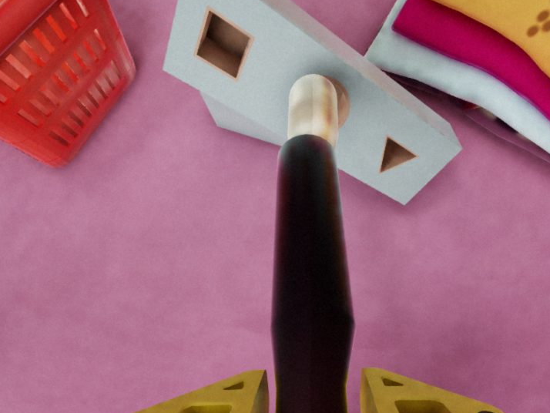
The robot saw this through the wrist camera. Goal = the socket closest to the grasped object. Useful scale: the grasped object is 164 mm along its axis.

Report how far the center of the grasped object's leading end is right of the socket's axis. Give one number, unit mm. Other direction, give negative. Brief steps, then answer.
Leading end at (312, 98), socket at (320, 108)
Gap along the axis ≈ 15.7 mm
Pushed straight in, it lands at (312, 84)
Its miss has a component of 6.9 px left
Scale that way ≈ 1.89 px/mm
Offset = 6.9 / 1.89 = 3.7 mm
=> -3.7
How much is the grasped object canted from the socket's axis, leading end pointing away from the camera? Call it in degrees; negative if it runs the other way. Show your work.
If it were straight, the grasped object would be seen about 24° from end-on
It's seen about 25° from end-on
Its back end leans 25 - 24 = 1° away from the camera, so its leading end points towards the camera
=> -1
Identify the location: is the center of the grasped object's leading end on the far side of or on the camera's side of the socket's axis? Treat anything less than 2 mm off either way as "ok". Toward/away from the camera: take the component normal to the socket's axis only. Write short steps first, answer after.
Leading end at (312, 98), socket at (320, 108)
Gap along the axis ≈ 15.7 mm
Pushed straight in, it lands at (312, 84)
Its miss has a component of 24.3 px towards the camera
Scale that way ≈ 2.0 px/mm
Offset = 24.3 / 2.0 = 12.2 mm
=> Camera's side
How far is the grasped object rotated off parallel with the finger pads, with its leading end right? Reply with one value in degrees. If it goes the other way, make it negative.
-1
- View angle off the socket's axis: 25 degrees
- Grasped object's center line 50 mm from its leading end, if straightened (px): (314, 157)
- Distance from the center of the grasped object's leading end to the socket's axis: 12.7 mm
